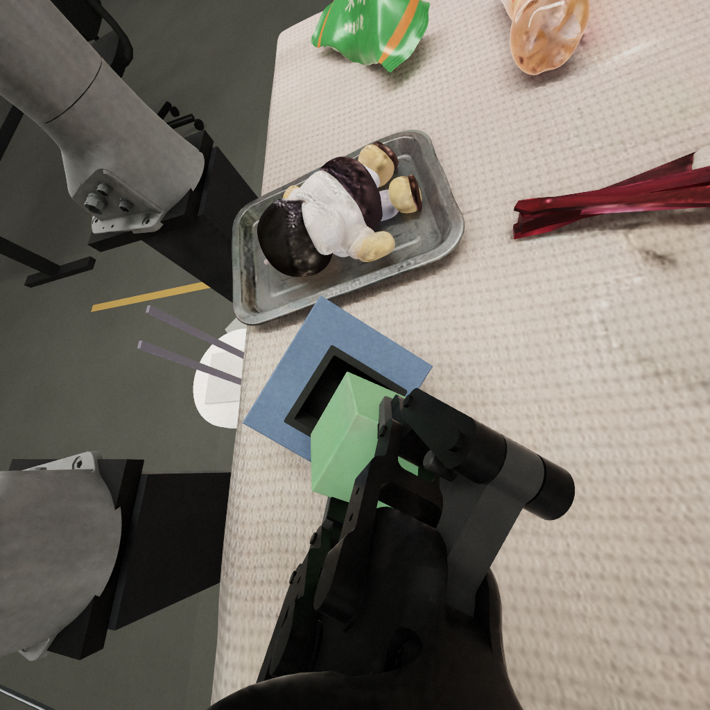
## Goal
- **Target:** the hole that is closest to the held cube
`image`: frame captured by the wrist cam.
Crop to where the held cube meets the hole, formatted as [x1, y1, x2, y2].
[270, 240, 530, 500]
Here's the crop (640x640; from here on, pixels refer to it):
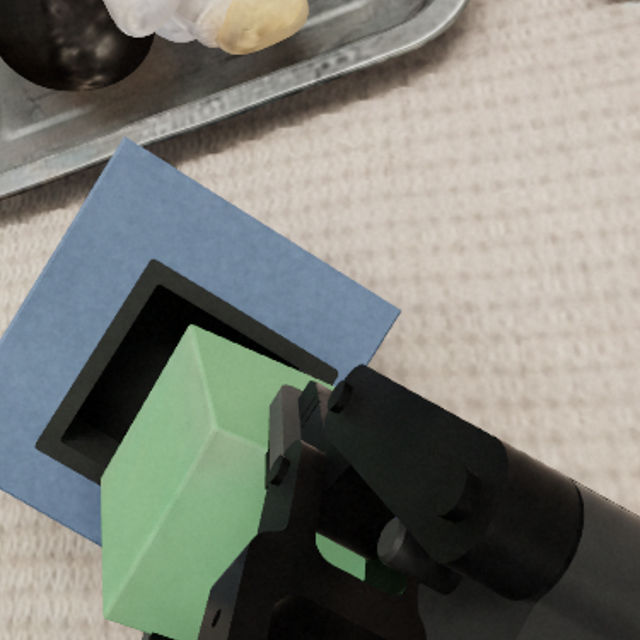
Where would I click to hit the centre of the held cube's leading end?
(228, 437)
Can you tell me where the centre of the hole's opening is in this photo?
(188, 409)
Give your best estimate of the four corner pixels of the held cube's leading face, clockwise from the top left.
(189, 320), (357, 395), (263, 540), (99, 478)
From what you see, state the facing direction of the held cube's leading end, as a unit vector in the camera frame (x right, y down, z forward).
[-0.12, -0.36, 0.93]
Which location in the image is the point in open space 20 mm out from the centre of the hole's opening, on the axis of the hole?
(191, 427)
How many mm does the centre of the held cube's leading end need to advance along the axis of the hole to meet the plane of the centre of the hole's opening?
Unclear when looking along the axis: about 0 to 19 mm. A look from the side would settle it.
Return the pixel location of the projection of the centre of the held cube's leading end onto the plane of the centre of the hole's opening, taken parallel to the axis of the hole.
(224, 425)
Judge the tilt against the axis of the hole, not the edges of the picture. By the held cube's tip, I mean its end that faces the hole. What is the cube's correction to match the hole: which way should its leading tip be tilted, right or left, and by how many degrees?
Right, 3 degrees
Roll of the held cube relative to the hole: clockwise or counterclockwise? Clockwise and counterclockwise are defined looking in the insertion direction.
counterclockwise
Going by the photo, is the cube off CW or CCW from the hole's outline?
It's off 5° CCW.
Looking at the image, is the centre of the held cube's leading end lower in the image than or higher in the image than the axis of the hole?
lower
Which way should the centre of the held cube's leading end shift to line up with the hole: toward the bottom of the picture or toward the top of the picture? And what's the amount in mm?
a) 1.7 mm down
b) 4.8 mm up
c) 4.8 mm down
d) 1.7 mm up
b
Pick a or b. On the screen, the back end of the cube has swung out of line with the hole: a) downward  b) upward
a
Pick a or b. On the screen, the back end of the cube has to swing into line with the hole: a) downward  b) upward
b
